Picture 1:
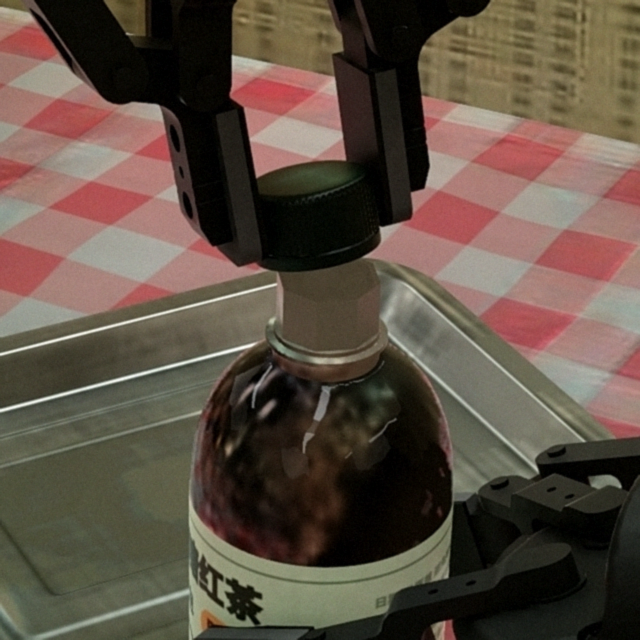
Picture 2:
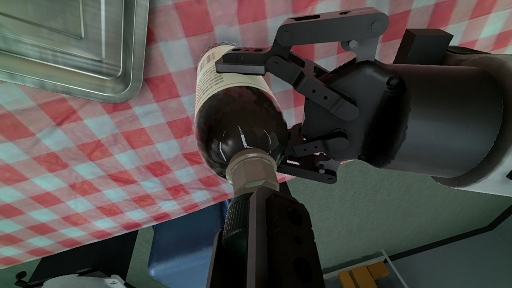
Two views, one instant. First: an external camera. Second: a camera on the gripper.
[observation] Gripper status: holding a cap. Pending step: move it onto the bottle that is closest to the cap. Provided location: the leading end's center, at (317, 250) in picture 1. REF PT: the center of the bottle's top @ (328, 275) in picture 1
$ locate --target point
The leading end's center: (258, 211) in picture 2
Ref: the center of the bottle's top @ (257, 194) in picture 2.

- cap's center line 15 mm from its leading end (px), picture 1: (307, 188)
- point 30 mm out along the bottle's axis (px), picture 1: (331, 160)
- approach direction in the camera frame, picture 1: [-0.02, 0.86, 0.51]
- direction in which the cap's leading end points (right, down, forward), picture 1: [0.16, 0.93, 0.33]
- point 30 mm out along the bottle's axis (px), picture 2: (272, 256)
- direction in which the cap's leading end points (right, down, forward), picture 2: [0.07, -0.61, 0.79]
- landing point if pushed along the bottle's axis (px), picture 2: (255, 198)
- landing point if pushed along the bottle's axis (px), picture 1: (317, 279)
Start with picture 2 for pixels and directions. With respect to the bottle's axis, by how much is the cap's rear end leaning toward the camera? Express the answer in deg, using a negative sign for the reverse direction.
+4
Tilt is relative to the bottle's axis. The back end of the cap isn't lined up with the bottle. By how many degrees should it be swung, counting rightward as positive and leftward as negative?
+15°
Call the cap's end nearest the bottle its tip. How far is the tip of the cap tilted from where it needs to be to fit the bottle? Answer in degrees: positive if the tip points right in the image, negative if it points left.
+15°
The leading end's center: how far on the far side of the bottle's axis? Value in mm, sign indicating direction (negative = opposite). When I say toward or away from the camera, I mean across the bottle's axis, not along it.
+3.0
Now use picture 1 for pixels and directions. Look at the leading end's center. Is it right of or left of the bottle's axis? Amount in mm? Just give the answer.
left, 2.6 mm
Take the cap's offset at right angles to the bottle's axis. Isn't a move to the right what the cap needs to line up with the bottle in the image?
Yes
